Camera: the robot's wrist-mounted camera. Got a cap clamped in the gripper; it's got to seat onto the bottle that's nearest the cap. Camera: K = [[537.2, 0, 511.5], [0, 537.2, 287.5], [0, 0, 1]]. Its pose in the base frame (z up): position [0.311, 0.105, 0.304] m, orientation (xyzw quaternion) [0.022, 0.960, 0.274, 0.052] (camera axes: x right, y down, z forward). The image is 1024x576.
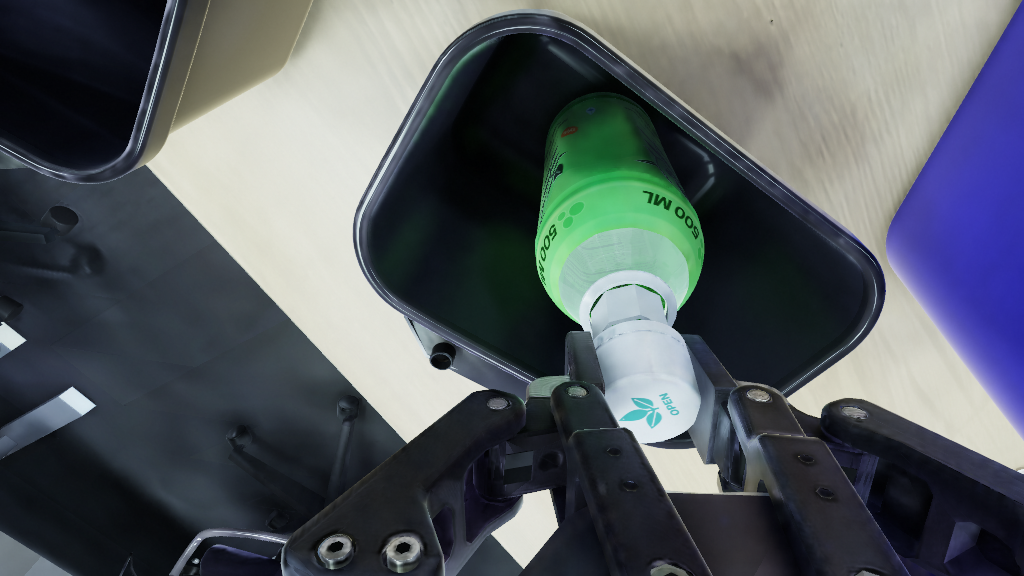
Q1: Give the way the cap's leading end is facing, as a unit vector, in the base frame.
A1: [0.04, -0.12, -0.99]
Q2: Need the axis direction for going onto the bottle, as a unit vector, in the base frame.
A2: [0.00, 0.00, -1.00]
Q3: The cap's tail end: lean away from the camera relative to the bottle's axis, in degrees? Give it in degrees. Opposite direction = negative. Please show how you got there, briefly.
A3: Leading end at [635, 356]
20 mm back along its center line: [645, 409]
If it were straight, that would be at [643, 403]
The difference has a component of 6.9 px further from the camera
At about 2.74 px/mm, that's 6.9 / 2.74 = 2.5 mm
Its tail end leans asin(2.5 / 20) = 7° that way, so its leading end points nearer to the camera
So: +7
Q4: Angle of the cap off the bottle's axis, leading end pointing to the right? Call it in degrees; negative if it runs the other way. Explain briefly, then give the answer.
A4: Leading end at [635, 356]
20 mm back along its center line: [645, 409]
If it were straight, that would be at [643, 403]
The difference has a component of 1.5 px to the right
At about 3.82 px/mm, that's 1.5 / 3.82 = 0.4 mm
Its tail end leans asin(0.4 / 20) = 1° that way, so its leading end points to the left
So: -1
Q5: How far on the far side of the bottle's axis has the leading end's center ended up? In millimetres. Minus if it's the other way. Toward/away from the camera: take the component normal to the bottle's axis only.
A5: 0.0
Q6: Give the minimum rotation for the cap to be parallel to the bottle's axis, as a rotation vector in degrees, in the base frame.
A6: [7, 2, 0]
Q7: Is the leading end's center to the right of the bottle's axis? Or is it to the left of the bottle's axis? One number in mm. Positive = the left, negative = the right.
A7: -0.1
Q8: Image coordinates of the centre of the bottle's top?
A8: [633, 348]
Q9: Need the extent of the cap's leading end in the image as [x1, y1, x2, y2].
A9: [585, 319, 686, 388]
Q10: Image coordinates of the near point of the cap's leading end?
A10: [629, 319]
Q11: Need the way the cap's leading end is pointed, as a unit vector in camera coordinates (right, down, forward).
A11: [0.04, -0.62, 0.78]
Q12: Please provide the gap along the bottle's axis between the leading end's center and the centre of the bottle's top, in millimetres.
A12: 3.9
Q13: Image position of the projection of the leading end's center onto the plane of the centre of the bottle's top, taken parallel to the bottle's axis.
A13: [633, 347]
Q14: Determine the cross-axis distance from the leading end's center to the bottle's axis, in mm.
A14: 0.1
